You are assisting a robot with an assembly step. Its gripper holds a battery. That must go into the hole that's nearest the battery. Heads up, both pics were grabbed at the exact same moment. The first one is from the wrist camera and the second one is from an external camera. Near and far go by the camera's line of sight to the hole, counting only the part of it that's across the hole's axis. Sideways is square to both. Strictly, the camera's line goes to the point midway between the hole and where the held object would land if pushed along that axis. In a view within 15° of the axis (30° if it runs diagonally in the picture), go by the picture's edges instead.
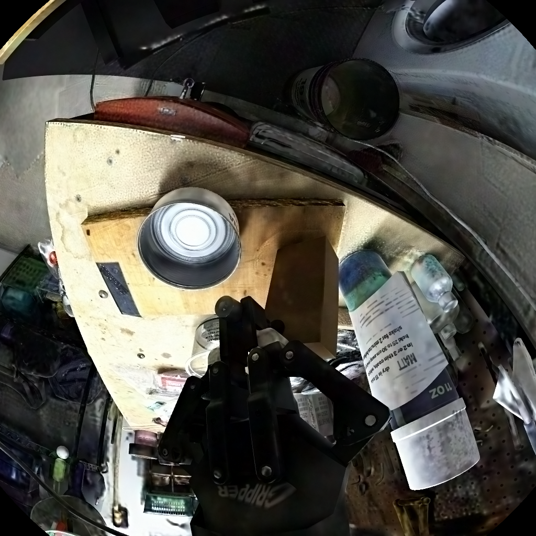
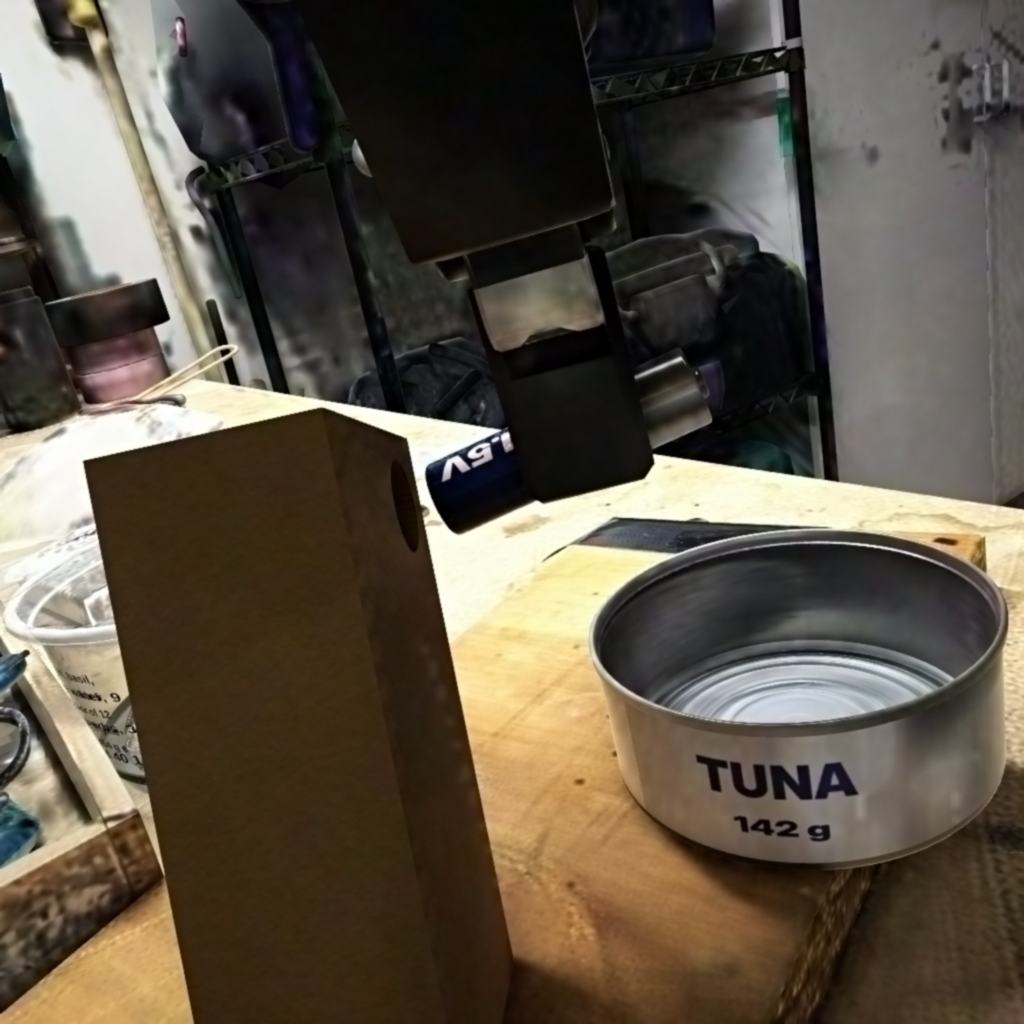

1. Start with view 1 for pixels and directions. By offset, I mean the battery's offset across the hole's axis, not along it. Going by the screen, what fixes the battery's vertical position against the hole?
Bring it higher
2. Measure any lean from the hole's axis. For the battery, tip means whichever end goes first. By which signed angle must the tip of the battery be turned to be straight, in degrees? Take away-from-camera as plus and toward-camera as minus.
-12°
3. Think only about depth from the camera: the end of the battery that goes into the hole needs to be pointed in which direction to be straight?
Toward the camera
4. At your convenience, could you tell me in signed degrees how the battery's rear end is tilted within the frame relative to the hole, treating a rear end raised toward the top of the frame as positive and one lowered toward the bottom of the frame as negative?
-6°
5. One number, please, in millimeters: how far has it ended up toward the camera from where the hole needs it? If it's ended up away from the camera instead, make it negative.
-6.0 mm
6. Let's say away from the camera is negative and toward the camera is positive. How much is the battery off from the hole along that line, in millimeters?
-6.0 mm
